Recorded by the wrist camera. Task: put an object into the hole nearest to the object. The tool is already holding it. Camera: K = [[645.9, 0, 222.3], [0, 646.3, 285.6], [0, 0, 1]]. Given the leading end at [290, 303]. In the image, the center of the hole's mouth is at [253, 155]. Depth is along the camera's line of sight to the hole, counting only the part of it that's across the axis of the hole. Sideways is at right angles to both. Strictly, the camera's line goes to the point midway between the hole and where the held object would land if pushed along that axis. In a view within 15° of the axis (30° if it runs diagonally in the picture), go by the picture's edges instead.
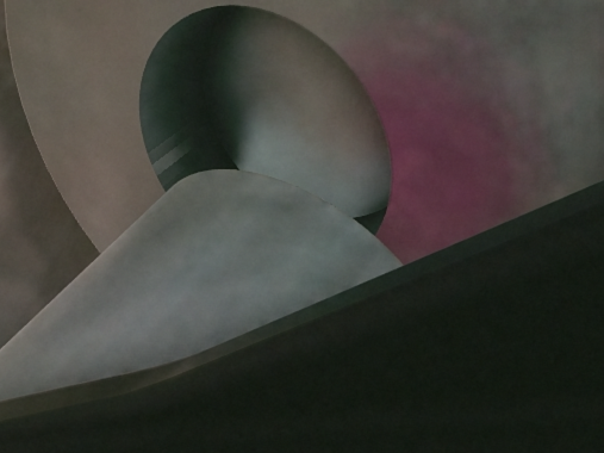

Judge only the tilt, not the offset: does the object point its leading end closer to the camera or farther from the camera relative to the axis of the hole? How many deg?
closer, 8.1 degrees
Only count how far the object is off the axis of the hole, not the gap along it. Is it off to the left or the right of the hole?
right
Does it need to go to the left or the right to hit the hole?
left
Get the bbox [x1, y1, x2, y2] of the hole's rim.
[139, 6, 390, 274]
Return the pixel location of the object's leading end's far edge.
[230, 346]
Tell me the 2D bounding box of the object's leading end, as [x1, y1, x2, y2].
[161, 163, 451, 415]
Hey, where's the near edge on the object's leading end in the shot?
[385, 234]
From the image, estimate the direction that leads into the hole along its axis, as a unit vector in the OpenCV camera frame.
[0.54, -0.57, 0.62]
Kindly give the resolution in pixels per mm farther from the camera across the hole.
5.0
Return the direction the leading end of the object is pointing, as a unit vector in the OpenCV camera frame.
[0.57, -0.65, 0.50]
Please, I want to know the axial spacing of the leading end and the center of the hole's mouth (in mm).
18.6 mm
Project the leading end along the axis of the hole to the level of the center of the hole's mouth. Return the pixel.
[350, 229]
